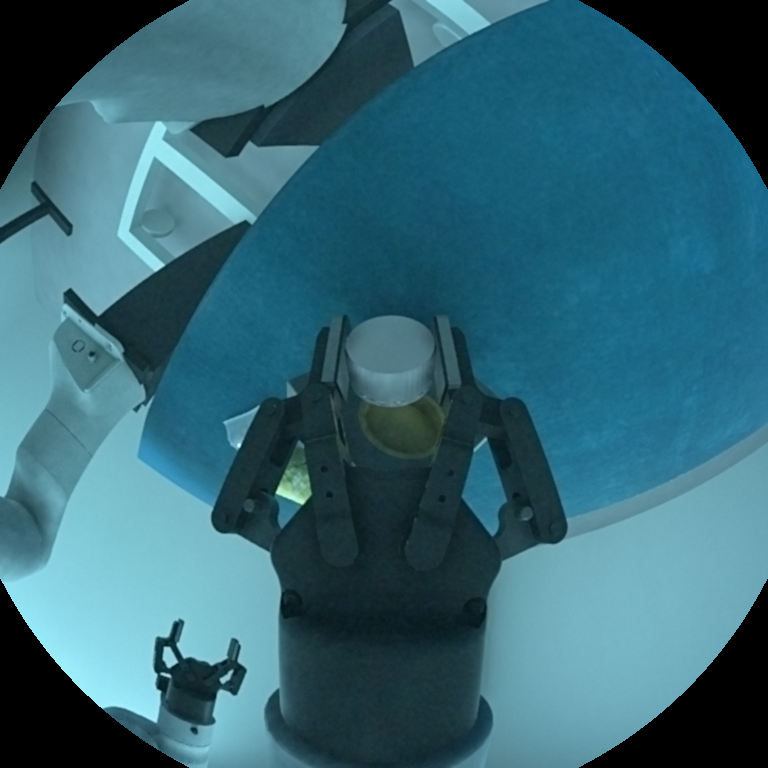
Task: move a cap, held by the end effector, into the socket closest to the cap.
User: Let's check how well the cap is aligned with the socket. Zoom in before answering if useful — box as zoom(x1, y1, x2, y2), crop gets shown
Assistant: zoom(220, 250, 440, 470)
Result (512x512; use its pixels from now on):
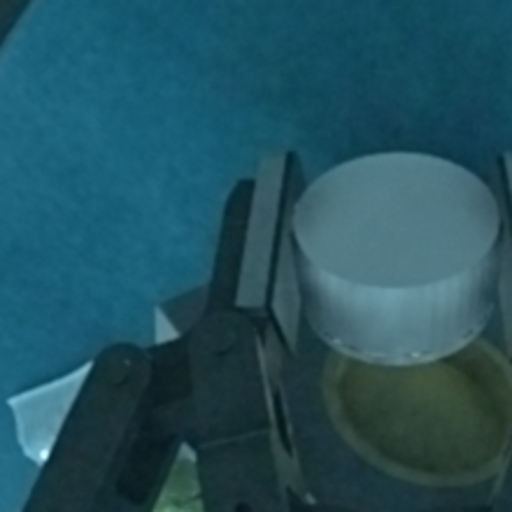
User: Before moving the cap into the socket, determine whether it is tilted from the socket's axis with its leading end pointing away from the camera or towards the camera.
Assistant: Away
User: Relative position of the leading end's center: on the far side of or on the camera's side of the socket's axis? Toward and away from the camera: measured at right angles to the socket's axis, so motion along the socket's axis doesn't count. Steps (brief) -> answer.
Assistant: Leading end at [398, 288], socket at [429, 392]
Gap along the axis ≈ 34.1 mm
Pushed straight in, it lands at [367, 386]
Its miss has a component of 16.1 px towards the camera
Scale that way ≈ 3.07 px/mm
Offset = 16.1 / 3.07 = 5.2 mm
So: Camera's side
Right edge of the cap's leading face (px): [493, 309]
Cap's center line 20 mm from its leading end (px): [396, 217]
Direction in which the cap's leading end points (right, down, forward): [0.04, 0.66, 0.75]
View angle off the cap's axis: 43 degrees
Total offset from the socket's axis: 16.0 mm
